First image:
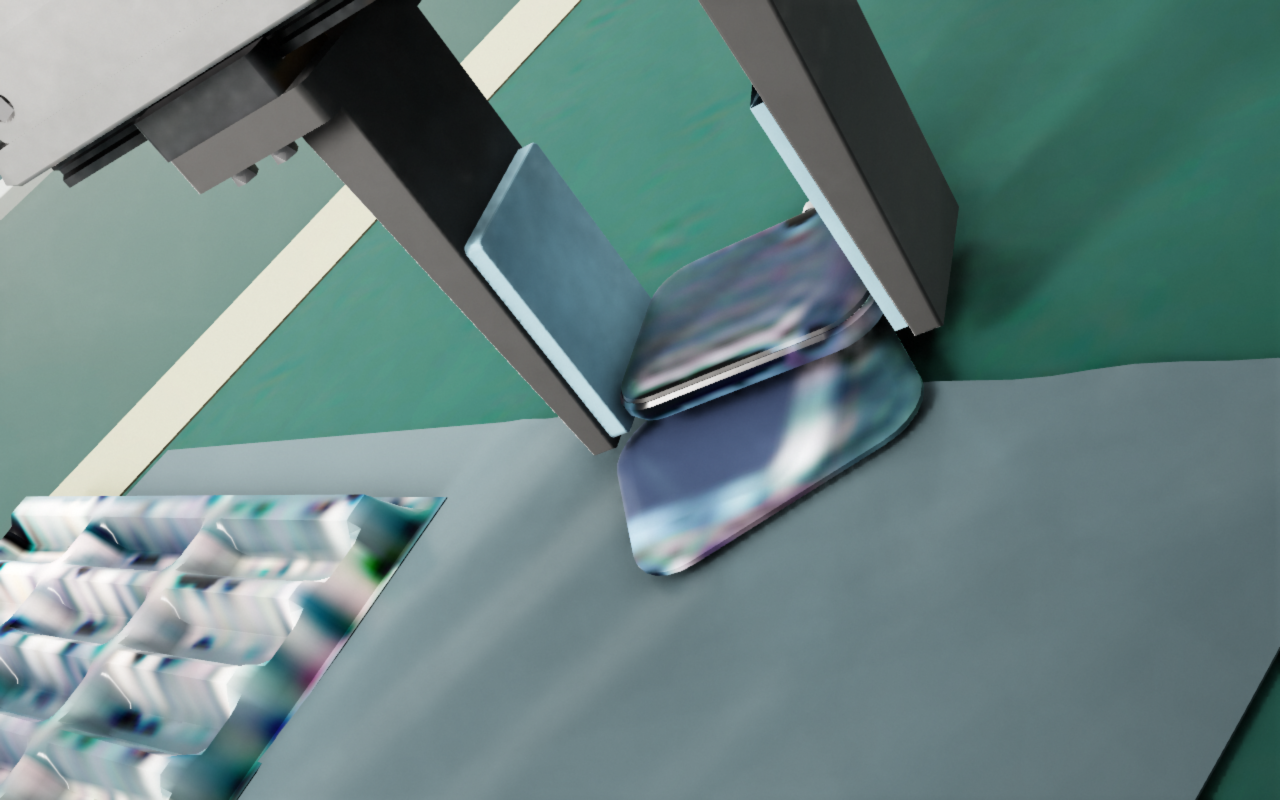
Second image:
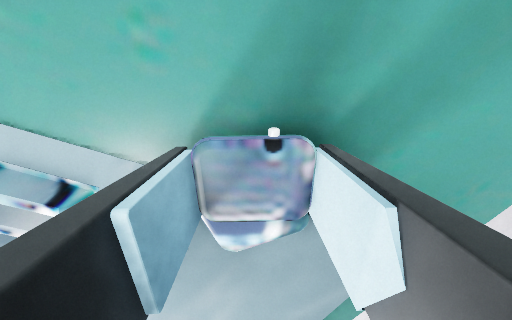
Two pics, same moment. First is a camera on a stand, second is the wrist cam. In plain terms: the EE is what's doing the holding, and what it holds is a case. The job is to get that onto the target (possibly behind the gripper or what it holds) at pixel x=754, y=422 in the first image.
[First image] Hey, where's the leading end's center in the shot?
(772, 312)
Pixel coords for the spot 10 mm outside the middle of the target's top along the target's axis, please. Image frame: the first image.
(717, 374)
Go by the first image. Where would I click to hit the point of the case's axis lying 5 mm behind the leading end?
(754, 288)
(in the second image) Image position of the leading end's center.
(254, 175)
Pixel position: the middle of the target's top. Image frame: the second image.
(253, 215)
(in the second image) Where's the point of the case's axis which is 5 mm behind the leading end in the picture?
(254, 181)
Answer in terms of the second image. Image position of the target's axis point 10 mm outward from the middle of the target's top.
(253, 232)
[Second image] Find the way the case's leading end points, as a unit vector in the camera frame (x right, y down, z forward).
[-0.01, -0.36, 0.93]
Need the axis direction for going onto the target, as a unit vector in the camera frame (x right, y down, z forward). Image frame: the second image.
[-0.02, -0.39, 0.92]
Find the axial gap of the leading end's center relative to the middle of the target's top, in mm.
2.1
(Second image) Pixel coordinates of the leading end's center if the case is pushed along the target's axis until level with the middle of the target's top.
(254, 172)
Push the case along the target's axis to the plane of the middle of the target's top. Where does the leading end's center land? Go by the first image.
(779, 322)
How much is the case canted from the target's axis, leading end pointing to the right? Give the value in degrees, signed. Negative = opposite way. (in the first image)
-1
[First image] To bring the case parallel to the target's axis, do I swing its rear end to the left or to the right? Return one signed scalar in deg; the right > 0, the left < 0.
-1
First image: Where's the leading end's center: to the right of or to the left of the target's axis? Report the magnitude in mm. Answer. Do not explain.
11.7 mm right
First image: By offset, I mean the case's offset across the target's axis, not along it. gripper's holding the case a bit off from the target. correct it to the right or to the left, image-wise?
to the left
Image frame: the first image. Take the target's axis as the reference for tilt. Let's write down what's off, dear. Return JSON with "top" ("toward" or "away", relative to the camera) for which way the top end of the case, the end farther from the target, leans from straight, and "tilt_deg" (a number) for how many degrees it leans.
{"top": "away", "tilt_deg": 2}
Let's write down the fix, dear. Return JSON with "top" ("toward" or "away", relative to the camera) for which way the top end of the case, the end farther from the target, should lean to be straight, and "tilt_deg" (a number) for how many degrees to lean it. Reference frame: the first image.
{"top": "toward", "tilt_deg": 2}
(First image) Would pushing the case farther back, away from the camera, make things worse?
Yes
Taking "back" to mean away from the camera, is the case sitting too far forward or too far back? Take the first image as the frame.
too far back
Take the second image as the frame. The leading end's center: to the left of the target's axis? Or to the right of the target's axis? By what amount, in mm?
0.5 mm right
